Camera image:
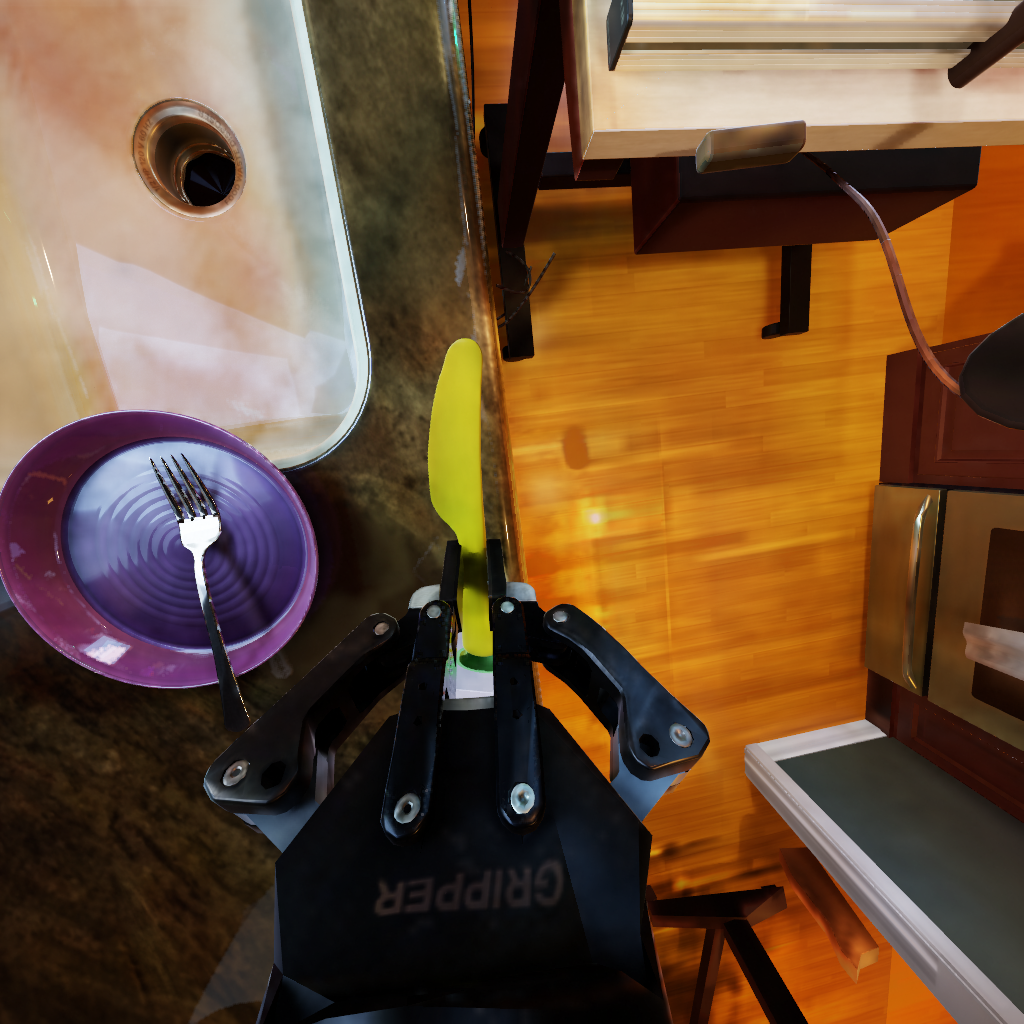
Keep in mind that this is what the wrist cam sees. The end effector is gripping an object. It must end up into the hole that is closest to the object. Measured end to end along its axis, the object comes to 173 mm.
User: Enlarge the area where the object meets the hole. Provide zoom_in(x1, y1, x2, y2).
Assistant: zoom_in(430, 570, 560, 700)
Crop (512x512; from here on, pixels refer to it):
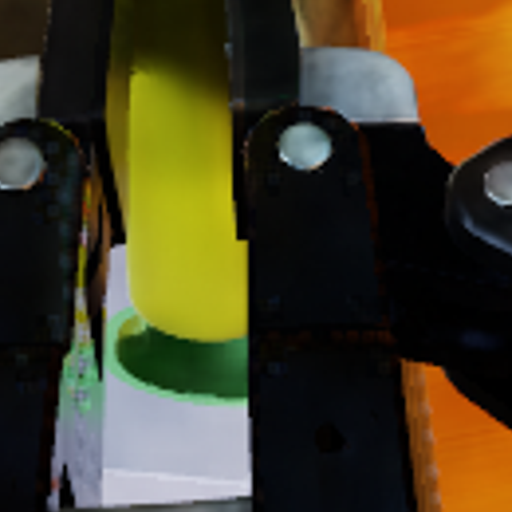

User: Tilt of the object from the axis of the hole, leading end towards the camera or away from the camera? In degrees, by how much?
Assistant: towards, 1°

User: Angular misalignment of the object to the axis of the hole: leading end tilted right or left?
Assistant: right

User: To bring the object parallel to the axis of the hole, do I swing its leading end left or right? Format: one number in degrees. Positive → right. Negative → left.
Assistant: -8

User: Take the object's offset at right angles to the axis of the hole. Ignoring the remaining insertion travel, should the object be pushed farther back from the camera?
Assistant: No.

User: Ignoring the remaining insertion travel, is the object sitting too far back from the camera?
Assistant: Yes.
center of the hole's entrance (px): [210, 351]
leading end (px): [209, 331]
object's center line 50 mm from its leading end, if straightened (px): [240, 114]
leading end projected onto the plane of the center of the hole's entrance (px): [209, 332]
